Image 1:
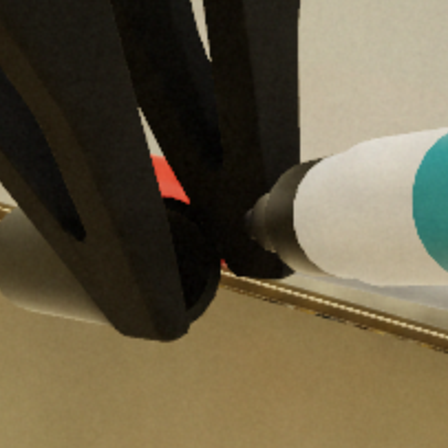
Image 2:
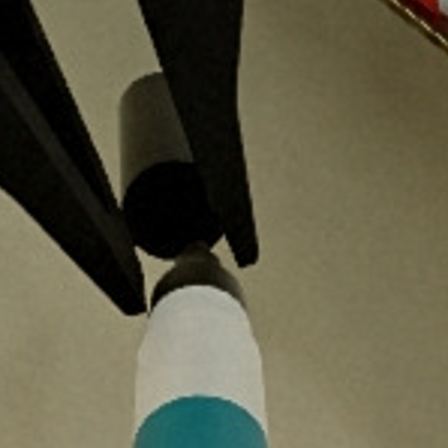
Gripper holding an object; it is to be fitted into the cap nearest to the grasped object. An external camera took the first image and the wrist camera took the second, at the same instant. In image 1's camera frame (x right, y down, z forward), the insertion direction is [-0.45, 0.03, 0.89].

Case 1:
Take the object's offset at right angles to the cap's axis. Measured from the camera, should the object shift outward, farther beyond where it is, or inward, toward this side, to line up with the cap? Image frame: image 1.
Inward
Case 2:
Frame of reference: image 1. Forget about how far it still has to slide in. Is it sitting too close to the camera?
No
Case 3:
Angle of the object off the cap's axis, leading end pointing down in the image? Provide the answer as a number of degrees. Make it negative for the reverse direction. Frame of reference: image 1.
3
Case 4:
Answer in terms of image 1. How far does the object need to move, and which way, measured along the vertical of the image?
5.7 mm toward the bottom
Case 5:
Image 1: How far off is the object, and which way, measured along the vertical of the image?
5.7 mm toward the top
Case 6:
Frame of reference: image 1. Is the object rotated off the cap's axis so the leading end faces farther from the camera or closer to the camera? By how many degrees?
5° farther
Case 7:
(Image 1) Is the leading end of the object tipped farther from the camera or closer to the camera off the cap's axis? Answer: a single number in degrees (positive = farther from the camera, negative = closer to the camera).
5
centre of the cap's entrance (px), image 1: (160, 265)
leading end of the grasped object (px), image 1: (250, 224)
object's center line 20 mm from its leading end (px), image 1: (322, 218)
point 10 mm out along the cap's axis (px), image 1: (195, 267)
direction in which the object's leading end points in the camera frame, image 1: [-0.38, 0.08, 0.92]
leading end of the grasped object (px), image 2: (197, 246)
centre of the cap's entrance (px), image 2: (176, 212)
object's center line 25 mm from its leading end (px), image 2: (198, 326)
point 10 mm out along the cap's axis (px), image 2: (180, 241)
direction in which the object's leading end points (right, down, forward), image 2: [-0.05, -0.60, 0.80]
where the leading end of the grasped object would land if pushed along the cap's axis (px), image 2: (186, 180)
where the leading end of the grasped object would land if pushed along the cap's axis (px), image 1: (169, 221)
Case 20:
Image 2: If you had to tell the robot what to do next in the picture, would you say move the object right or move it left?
I'd say move it left.
